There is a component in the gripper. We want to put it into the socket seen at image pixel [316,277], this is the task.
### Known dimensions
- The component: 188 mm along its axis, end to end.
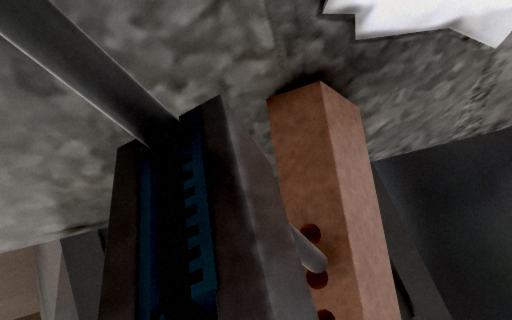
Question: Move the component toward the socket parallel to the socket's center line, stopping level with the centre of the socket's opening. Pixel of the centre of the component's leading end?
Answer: [324, 263]
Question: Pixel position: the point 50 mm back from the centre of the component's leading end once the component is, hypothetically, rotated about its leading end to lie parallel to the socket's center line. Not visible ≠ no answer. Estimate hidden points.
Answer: [249, 275]
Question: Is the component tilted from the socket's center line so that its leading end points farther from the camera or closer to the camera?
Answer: Farther
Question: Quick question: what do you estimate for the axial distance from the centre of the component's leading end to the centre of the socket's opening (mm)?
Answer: 5 mm
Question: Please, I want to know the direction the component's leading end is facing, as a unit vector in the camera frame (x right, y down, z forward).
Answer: [0.39, 0.42, 0.82]
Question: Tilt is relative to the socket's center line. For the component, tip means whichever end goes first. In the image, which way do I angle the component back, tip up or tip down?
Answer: Tip up
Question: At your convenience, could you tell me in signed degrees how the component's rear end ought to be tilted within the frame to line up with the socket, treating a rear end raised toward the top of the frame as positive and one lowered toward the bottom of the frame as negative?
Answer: -15°
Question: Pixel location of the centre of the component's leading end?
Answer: [319, 264]
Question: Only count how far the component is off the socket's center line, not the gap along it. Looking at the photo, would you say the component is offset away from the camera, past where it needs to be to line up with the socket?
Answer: No
